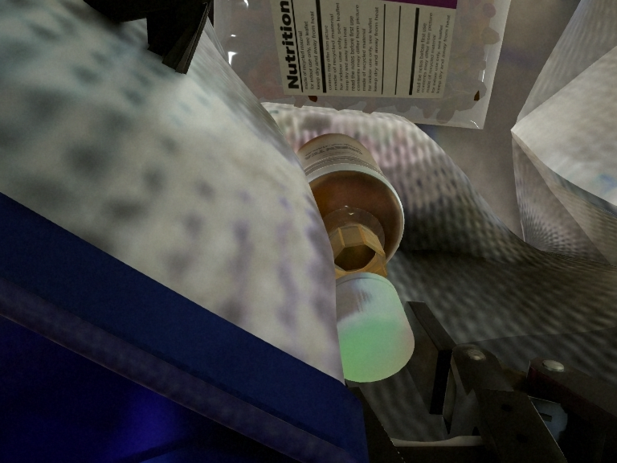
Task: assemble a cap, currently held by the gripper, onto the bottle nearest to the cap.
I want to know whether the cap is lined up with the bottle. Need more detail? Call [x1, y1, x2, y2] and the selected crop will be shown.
[250, 230, 440, 420]
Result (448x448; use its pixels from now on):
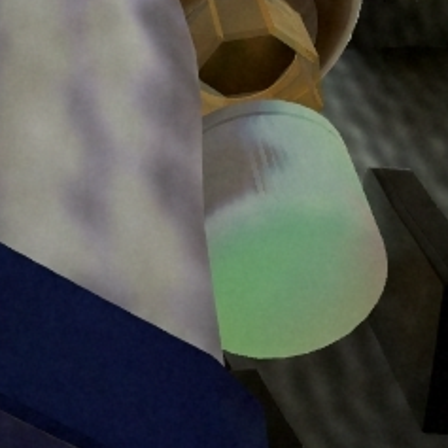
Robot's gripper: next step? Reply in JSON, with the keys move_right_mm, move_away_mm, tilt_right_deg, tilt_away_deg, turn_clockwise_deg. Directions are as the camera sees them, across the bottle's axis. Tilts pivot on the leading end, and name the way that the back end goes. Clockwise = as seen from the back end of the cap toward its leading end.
{"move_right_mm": 3.6, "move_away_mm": -3.0, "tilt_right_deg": 2, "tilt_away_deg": -12, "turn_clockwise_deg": 0}
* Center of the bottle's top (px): (253, 92)
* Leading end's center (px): (253, 176)
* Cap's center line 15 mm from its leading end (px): (266, 243)
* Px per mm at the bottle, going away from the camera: 5.1
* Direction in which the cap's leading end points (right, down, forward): [-0.04, -0.53, 0.85]
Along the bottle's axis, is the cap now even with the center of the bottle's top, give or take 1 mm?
No
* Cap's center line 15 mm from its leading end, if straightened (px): (265, 226)
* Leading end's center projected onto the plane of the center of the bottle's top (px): (238, 112)
